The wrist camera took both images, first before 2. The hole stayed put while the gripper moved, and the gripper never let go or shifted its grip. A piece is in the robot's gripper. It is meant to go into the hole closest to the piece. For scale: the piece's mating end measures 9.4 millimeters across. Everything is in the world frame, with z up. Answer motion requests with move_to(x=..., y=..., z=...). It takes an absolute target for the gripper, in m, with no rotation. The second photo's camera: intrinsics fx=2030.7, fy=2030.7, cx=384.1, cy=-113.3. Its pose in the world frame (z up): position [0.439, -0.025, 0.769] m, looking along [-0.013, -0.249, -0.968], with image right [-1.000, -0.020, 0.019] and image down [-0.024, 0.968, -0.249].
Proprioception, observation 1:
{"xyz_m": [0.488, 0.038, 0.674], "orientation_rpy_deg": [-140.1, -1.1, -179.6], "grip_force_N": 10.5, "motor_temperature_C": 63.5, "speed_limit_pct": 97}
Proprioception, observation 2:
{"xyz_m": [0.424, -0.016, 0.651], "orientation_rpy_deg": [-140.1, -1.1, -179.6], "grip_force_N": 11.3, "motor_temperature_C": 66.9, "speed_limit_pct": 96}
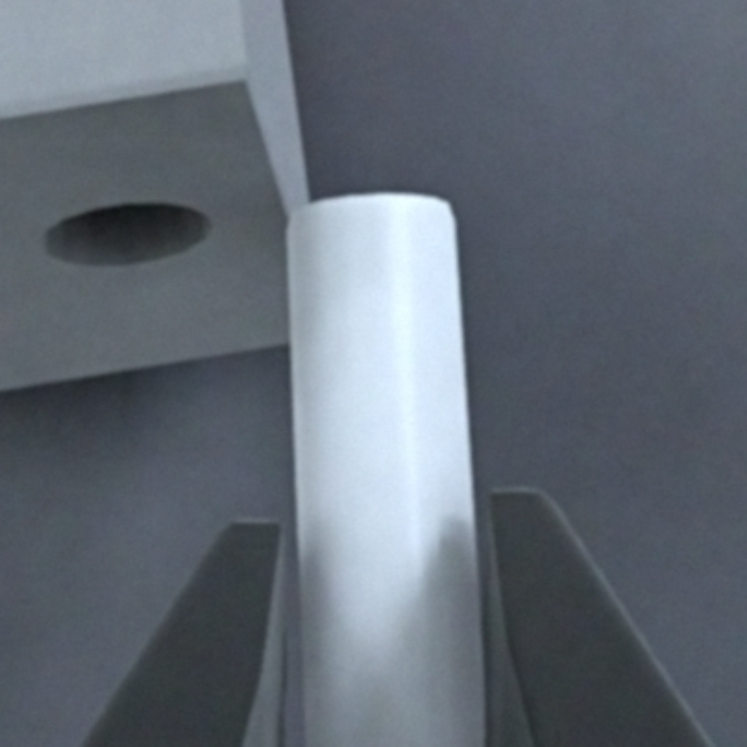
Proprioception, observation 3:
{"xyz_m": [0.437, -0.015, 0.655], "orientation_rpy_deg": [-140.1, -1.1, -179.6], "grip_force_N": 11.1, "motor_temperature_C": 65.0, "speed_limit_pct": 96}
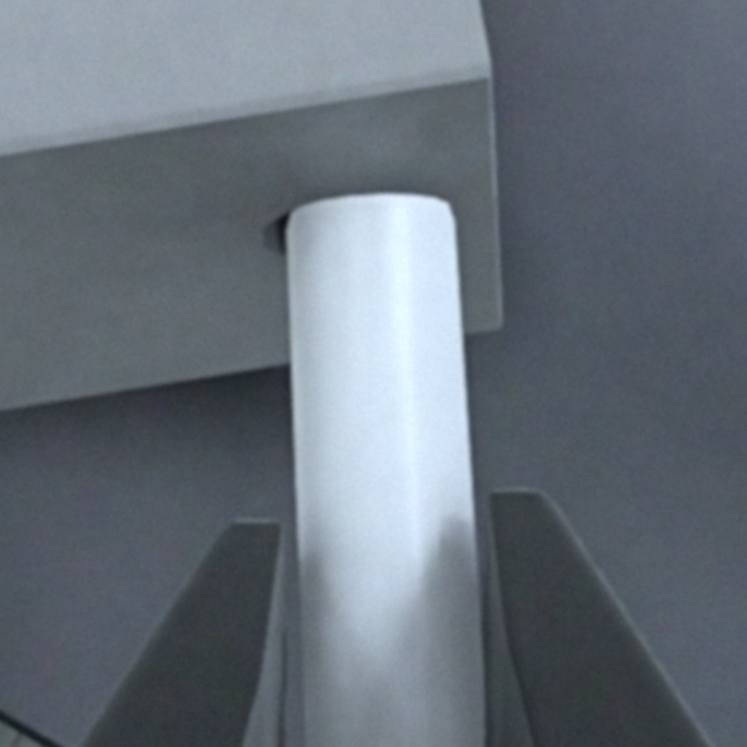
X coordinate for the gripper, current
0.437 m
